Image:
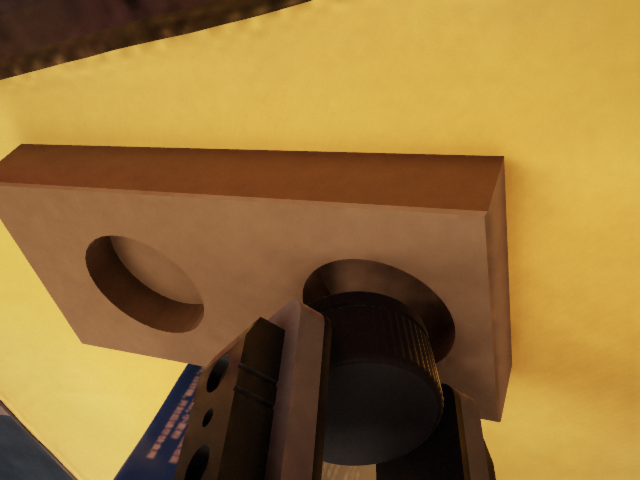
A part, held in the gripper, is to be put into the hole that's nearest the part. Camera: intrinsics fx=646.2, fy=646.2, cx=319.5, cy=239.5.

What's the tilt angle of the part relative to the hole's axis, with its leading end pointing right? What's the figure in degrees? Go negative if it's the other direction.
-21

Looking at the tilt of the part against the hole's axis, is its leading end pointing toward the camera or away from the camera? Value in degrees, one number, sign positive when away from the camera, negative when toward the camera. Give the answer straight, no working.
14

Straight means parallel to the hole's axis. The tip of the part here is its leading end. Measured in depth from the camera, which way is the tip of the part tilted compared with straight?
Away from the camera

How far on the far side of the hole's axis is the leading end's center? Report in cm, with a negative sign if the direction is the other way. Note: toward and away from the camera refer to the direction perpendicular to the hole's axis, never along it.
0.24

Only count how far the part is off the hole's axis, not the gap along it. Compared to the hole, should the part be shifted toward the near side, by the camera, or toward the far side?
Toward the near side, 2.4 mm.

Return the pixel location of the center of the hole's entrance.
(376, 318)

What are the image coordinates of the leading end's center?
(352, 348)

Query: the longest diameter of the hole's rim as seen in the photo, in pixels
161 px

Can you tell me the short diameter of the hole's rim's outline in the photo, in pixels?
99 px

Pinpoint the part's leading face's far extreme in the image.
(338, 399)

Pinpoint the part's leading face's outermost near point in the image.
(369, 290)

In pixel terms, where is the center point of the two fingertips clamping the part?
(355, 401)

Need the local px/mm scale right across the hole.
4.9

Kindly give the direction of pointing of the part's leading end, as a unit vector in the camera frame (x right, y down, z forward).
[-0.05, -0.57, 0.82]

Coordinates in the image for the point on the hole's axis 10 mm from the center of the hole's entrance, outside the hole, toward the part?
(360, 355)

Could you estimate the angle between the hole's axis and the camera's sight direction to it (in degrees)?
52°

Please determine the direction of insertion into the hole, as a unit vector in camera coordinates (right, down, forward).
[0.36, -0.64, 0.68]

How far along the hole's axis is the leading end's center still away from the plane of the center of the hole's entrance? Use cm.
0.75 cm

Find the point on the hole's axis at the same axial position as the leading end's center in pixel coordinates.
(364, 346)
